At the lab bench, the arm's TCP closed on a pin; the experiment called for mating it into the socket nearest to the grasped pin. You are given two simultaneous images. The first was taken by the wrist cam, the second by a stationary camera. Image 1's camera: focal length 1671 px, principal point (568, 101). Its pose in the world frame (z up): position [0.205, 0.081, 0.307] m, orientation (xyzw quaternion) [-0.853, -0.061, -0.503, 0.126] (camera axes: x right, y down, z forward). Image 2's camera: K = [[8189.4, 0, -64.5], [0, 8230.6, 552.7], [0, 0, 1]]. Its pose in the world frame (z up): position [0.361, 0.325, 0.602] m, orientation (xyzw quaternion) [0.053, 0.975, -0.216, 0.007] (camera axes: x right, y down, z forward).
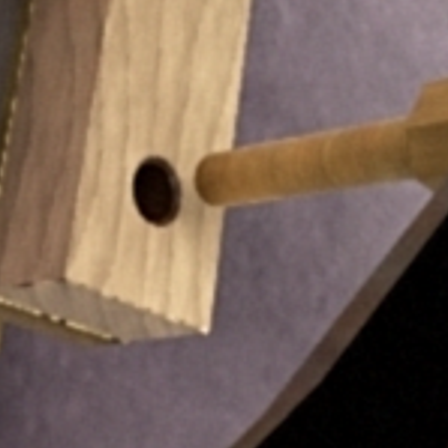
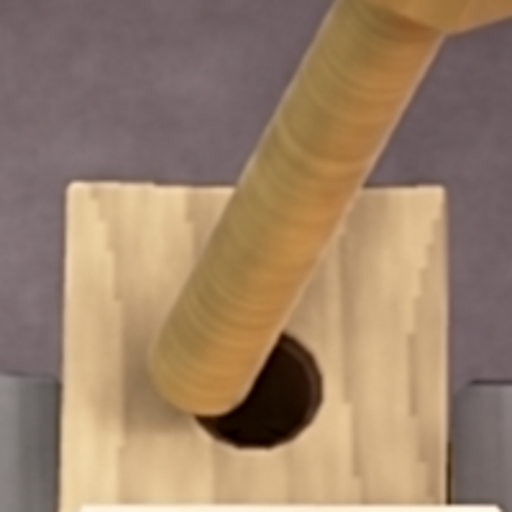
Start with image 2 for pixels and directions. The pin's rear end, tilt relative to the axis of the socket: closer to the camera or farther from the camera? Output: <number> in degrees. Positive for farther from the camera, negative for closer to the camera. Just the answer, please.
8
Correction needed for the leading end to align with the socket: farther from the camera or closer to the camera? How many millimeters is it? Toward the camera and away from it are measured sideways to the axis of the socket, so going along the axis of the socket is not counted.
1.7 mm farther
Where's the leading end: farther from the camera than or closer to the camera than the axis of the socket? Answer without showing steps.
closer
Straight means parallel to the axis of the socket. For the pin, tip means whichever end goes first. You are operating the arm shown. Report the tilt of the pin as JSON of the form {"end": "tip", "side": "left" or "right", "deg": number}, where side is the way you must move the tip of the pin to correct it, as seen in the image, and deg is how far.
{"end": "tip", "side": "right", "deg": 18}
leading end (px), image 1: (211, 180)
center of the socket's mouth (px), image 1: (158, 191)
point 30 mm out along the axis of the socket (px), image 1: (387, 152)
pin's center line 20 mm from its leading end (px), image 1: (315, 163)
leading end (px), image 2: (191, 383)
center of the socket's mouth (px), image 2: (254, 387)
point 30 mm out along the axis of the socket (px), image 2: (254, 139)
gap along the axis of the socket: 4.1 mm
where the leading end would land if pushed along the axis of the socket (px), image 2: (191, 415)
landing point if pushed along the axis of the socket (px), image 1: (182, 185)
